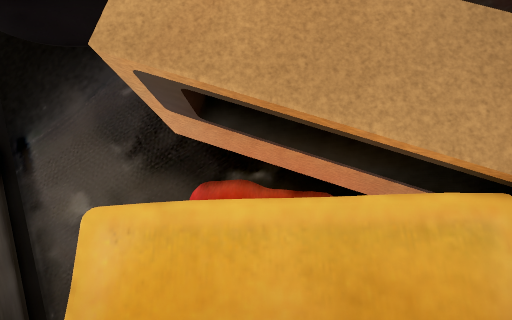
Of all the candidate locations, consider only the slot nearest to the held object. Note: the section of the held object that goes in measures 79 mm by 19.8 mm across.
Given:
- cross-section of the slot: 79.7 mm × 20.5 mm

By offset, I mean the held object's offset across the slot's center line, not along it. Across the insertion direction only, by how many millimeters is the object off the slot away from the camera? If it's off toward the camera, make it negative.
-2.3 mm

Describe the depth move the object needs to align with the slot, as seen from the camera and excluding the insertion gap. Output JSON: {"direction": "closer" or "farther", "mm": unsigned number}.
{"direction": "farther", "mm": 2.3}

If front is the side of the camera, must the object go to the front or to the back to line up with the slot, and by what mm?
To the back, 2.3 mm.

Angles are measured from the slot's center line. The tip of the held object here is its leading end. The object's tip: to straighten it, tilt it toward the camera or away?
Toward, by 11°.

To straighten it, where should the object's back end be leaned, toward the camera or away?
It should be leaned away from the camera.

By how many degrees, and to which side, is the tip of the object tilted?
20° to the left

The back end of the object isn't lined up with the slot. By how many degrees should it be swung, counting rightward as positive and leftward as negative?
-20°

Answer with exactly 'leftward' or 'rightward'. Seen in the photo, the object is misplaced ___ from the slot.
leftward

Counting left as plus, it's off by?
11.7 mm

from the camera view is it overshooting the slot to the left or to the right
to the left
